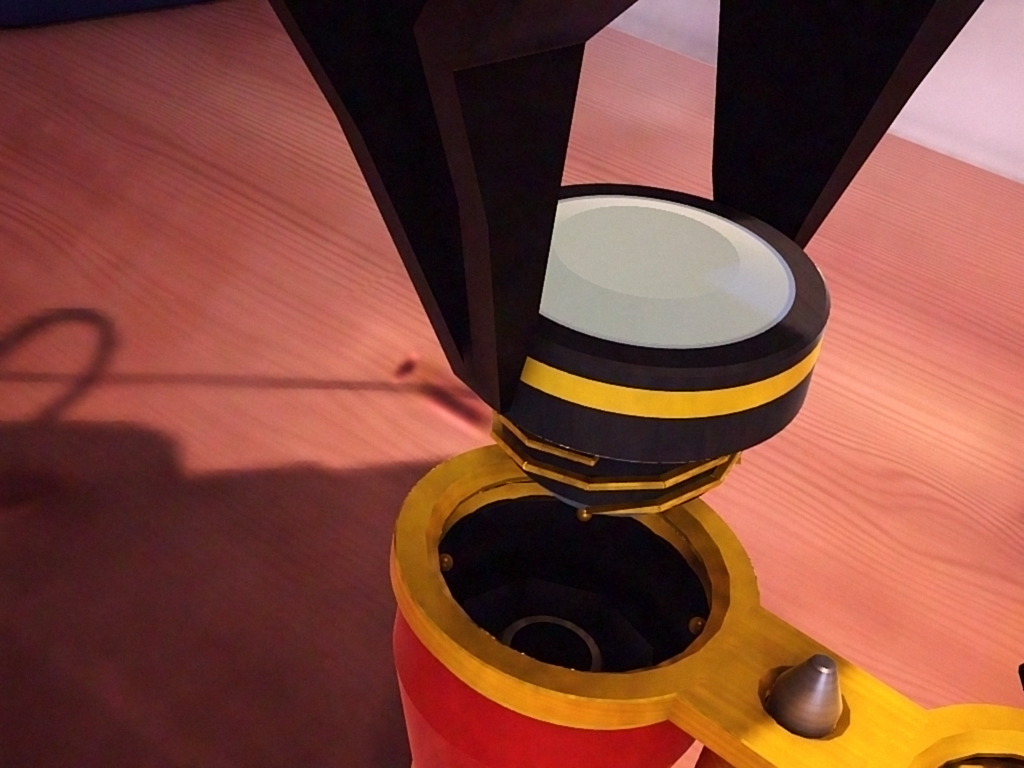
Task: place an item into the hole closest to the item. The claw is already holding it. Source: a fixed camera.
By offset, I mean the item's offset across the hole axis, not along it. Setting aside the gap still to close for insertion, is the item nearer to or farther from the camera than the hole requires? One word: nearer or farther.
farther
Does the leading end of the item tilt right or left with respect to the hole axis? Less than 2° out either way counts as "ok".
right
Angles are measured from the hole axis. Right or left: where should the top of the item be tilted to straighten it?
right
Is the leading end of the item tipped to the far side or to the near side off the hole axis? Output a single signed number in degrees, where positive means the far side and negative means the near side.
3
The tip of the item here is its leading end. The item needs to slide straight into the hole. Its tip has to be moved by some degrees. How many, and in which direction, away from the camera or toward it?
3 degrees, toward the camera.
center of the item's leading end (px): (610, 458)
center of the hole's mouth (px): (579, 554)
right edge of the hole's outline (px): (727, 598)
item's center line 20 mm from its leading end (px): (628, 353)
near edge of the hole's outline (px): (548, 661)
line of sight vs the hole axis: 49°
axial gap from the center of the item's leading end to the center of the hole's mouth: 4.4 mm
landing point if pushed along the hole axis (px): (604, 480)
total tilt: 6°
